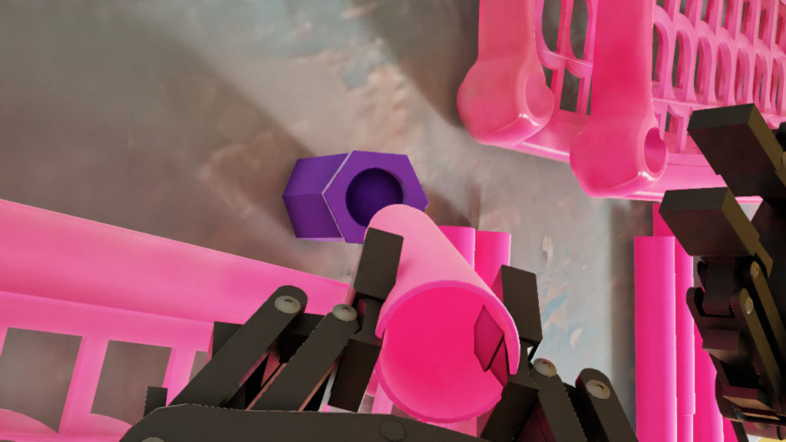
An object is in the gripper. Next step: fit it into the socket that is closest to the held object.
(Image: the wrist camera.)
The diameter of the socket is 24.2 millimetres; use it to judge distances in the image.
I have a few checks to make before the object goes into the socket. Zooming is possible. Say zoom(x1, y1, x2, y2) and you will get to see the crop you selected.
zoom(280, 80, 520, 320)
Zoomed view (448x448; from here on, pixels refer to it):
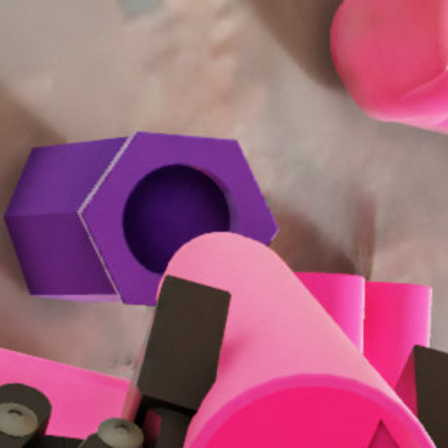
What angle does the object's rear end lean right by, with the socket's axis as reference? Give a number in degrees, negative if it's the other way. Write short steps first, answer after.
Leading end at (220, 289)
50 mm back along its center line: (236, 327)
If it were straight, that would be at (254, 308)
The difference has a component of 18.6 px left
At about 6.06 px/mm, that's 18.6 / 6.06 = 3.1 mm
Its rear end leans asin(3.1 / 50) = 4° that way, so its leading end points right
So: -4
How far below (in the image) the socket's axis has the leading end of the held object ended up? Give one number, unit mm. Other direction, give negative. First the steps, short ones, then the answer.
Leading end at (220, 289), socket at (180, 221)
Gap along the axis ≈ 23.5 mm
Pushed straight in, it lands at (208, 282)
Its miss has a component of 61.2 px toward the bottom of the picture
Scale that way ≈ 4.79 px/mm
Offset = 61.2 / 4.79 = 12.8 mm
So: 12.8
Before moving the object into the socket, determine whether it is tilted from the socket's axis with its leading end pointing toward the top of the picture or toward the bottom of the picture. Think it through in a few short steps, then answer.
Leading end at (220, 289)
50 mm back along its center line: (236, 327)
If it were straight, that would be at (254, 308)
The difference has a component of 18.6 px toward the bottom of the picture
At about 6.08 px/mm, that's 18.6 / 6.08 = 3.1 mm
Its rear end leans asin(3.1 / 50) = 4° that way, so its leading end points toward the top of the picture
So: Up
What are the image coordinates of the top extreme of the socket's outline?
(180, 163)
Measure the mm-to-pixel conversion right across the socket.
4.8
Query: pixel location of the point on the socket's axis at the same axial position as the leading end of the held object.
(191, 224)
